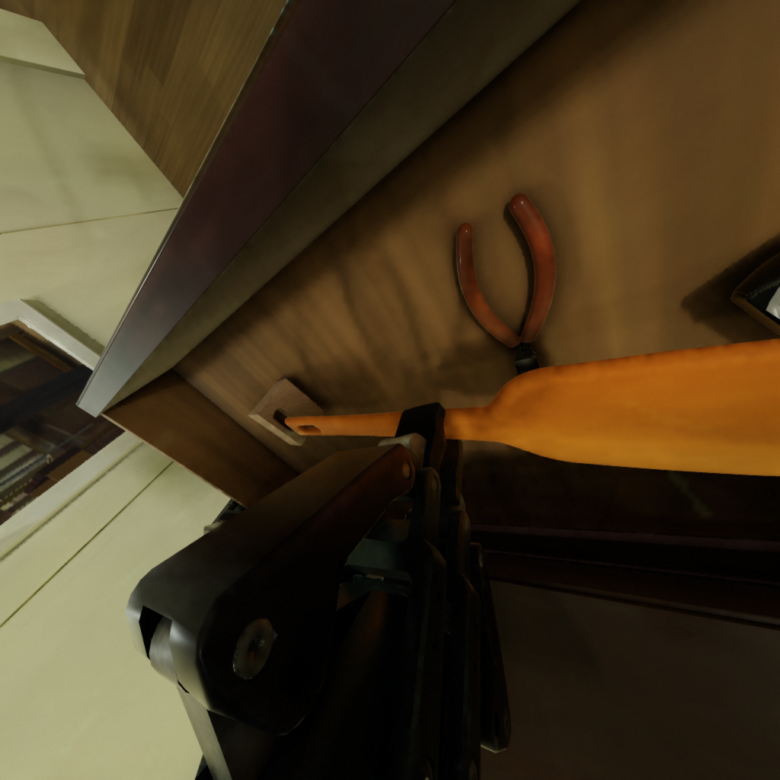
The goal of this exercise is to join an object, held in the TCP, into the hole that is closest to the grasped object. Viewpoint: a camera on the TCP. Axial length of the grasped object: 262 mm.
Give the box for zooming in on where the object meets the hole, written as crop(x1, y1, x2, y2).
crop(230, 350, 360, 480)
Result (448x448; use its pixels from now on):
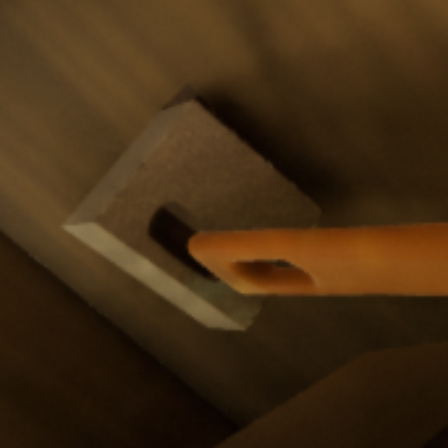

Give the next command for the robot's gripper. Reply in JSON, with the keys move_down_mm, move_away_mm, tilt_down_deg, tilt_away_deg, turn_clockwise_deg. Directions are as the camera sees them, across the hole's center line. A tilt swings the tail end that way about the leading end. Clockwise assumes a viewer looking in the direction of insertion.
{"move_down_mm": -6.1, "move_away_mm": 5.0, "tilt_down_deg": -1, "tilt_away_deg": -4, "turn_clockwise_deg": 0}

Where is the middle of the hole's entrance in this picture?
(194, 243)

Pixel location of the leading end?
(219, 264)

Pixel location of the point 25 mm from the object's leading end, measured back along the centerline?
(272, 264)

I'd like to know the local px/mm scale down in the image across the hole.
3.5

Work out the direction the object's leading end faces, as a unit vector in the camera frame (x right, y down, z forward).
[-0.77, 0.09, 0.64]

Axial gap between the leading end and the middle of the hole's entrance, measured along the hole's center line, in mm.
26 mm

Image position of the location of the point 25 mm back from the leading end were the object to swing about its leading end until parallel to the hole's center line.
(266, 263)

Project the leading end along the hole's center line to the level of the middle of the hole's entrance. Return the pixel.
(176, 265)
